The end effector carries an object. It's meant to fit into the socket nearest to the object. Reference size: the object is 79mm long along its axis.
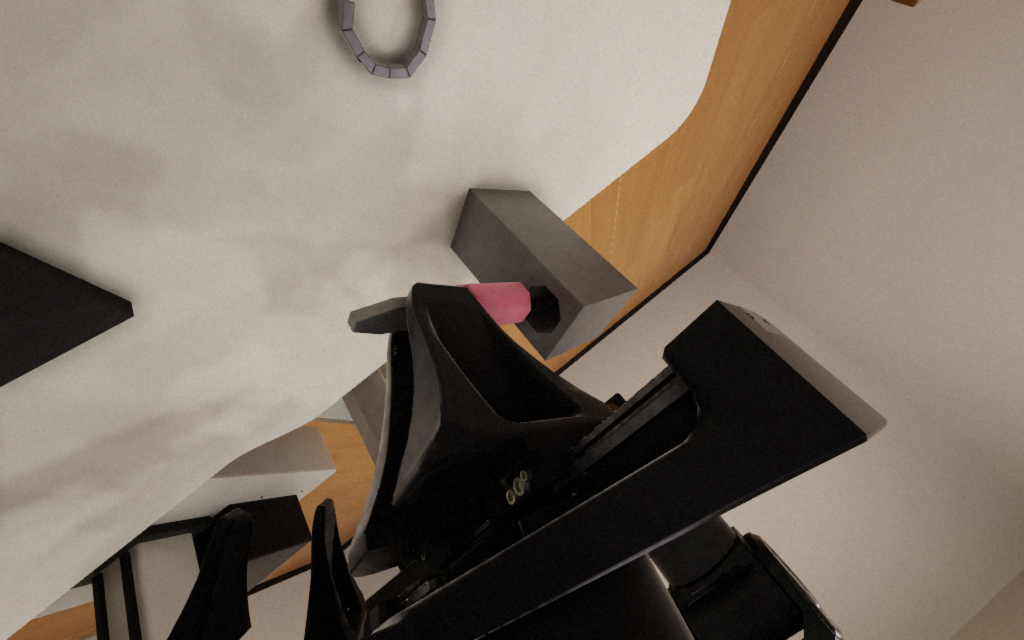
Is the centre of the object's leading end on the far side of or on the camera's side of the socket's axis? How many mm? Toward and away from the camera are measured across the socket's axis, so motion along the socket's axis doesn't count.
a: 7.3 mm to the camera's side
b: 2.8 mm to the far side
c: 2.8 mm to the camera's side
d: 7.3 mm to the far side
b
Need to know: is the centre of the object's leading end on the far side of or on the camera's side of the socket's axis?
Far side
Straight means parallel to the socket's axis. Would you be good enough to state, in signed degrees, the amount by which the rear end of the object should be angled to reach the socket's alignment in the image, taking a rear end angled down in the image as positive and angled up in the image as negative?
+6°
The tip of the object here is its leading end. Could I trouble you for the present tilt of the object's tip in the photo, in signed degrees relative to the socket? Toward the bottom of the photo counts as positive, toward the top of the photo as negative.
+6°
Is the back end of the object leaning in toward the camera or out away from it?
toward
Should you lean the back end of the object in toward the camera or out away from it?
away
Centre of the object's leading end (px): (516, 302)
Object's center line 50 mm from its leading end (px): (430, 311)
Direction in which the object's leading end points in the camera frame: [0.66, -0.11, 0.74]
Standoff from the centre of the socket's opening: 12.0 mm
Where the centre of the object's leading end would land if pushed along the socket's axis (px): (533, 297)
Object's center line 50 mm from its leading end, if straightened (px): (425, 326)
